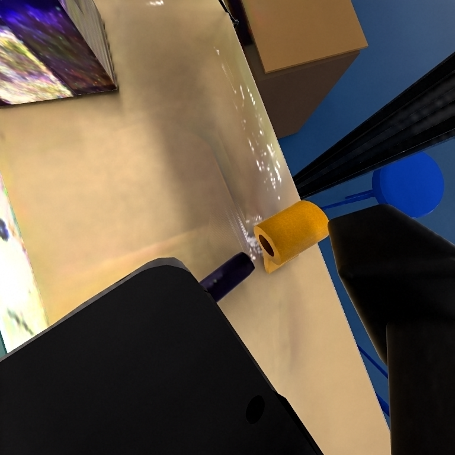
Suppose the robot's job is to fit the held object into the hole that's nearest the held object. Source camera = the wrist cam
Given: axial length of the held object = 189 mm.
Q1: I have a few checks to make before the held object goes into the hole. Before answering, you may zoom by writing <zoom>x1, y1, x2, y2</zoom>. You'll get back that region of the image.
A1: <zoom>170, 200, 290, 320</zoom>
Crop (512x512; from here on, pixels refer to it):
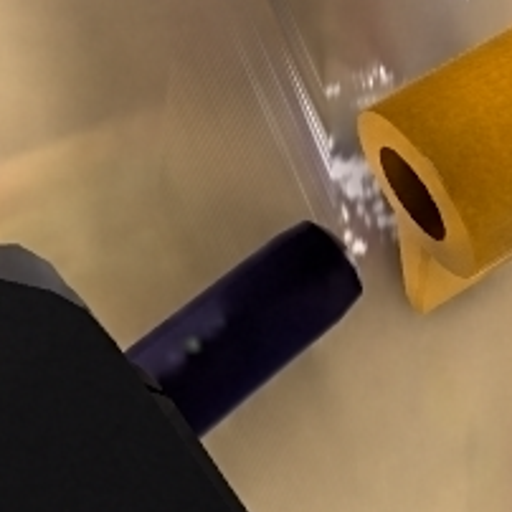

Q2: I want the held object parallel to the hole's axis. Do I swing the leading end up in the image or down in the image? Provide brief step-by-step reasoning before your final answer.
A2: Leading end at (340, 251)
30 mm back along its center line: (229, 337)
If it were straight, that would be at (220, 321)
The difference has a component of 16.9 px down in the image
At about 4.98 px/mm, that's 16.9 / 4.98 = 3.4 mm
Its back end leans asin(3.4 / 30) = 7° that way, so its leading end points up in the image
=> Down

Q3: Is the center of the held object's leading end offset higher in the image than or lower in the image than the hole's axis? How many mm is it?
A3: 3.1 mm lower

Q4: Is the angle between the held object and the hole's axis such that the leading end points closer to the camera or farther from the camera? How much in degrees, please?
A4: 8° farther
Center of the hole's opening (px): (410, 193)
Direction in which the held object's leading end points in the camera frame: [0.81, -0.53, 0.27]
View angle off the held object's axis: 75°
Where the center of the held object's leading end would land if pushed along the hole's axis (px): (419, 204)
